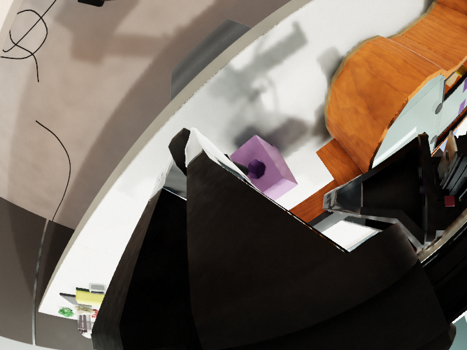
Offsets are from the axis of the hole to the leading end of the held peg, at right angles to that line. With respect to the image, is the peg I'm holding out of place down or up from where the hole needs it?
down
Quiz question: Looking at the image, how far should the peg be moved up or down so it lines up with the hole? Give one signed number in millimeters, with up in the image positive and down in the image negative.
+4 mm
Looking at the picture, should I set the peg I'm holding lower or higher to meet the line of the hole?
higher
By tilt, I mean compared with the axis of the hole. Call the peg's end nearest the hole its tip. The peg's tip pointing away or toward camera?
away
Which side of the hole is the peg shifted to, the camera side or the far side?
The far side, 5 mm.
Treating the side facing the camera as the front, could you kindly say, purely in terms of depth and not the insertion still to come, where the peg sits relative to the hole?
Behind it
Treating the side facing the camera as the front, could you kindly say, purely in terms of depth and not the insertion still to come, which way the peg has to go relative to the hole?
Toward the front
